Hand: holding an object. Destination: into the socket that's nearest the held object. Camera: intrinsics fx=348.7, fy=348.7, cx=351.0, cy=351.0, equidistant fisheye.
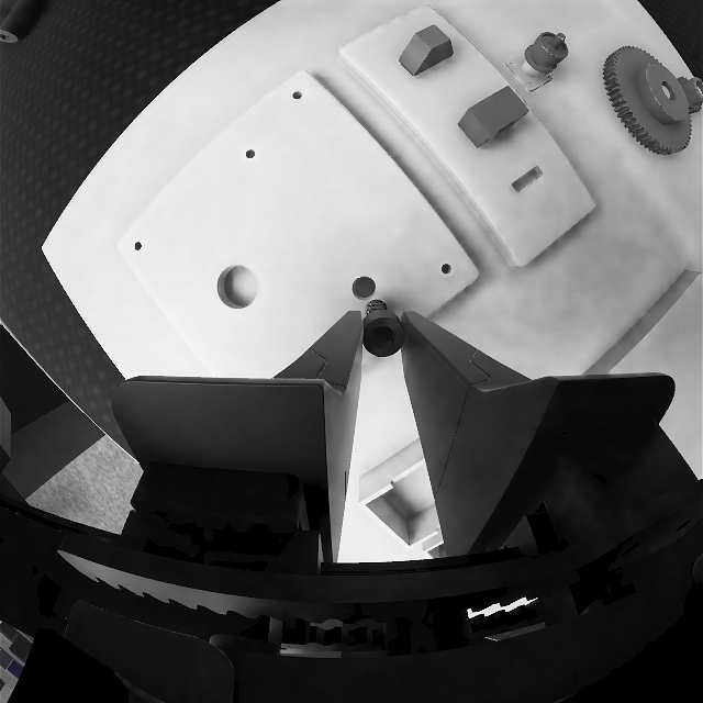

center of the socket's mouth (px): (364, 288)
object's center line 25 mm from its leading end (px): (382, 334)
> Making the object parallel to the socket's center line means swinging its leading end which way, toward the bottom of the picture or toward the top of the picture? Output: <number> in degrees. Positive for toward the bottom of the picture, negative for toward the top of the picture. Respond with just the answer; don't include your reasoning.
10
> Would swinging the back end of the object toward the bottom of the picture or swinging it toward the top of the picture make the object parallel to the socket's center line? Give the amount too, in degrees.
up, 10 deg
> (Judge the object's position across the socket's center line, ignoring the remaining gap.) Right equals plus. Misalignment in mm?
4.3 mm
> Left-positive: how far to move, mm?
4.3 mm
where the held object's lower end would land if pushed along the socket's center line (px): (375, 309)
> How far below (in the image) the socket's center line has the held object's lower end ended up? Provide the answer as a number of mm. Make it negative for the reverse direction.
7.8
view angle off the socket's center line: 4 deg
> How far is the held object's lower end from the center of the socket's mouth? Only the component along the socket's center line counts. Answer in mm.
Can't tell exactly from nearly end-on: roughly 0 to 5 mm. A side view would settle it.
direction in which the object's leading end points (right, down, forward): [-0.02, -0.41, 0.91]
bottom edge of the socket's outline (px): (364, 300)
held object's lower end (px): (376, 309)
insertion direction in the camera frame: [0.03, -0.25, 0.97]
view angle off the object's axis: 18 deg
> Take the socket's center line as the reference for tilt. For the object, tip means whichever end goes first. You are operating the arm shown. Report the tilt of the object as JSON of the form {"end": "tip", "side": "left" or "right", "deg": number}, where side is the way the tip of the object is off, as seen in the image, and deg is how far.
{"end": "tip", "side": "left", "deg": 3}
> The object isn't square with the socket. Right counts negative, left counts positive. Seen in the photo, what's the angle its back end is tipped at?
-3°
